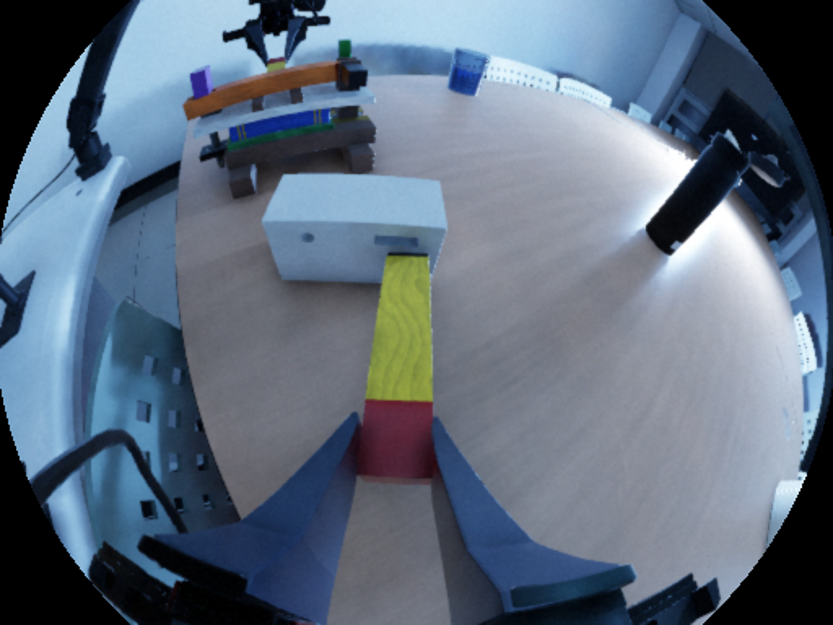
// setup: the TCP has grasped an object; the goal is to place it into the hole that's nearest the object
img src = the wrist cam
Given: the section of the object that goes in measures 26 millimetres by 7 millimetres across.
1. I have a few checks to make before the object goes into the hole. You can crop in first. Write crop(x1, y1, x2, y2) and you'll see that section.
crop(310, 180, 530, 400)
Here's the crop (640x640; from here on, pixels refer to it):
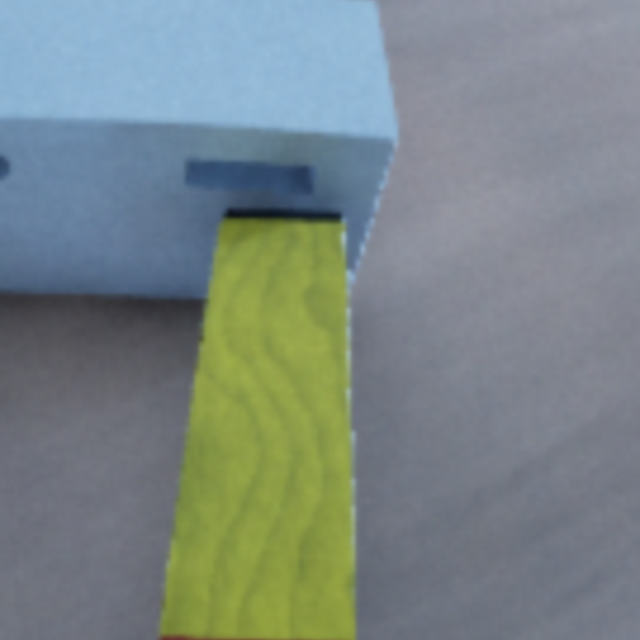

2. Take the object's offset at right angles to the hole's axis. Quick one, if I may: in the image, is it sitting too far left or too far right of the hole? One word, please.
right

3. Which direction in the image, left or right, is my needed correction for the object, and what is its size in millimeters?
Left, 7 mm

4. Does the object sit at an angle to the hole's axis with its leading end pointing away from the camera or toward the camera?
Away

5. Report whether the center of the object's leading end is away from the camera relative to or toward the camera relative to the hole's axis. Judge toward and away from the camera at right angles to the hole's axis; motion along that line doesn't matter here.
Away

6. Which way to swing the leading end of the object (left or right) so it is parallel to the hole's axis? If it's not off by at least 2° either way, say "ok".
Left

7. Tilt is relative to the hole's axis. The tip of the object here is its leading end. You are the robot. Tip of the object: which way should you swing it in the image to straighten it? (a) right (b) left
b
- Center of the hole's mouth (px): x=250, y=176
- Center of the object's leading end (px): x=283, y=211
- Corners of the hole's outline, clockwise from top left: x=186, y=158, x=318, y=166, x=311, y=194, x=184, y=186
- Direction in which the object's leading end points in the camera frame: [0.02, -0.75, 0.66]
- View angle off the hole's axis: 46°
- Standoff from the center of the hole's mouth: 5 mm
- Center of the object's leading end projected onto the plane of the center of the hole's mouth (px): x=283, y=194
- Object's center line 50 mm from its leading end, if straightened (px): x=291, y=419
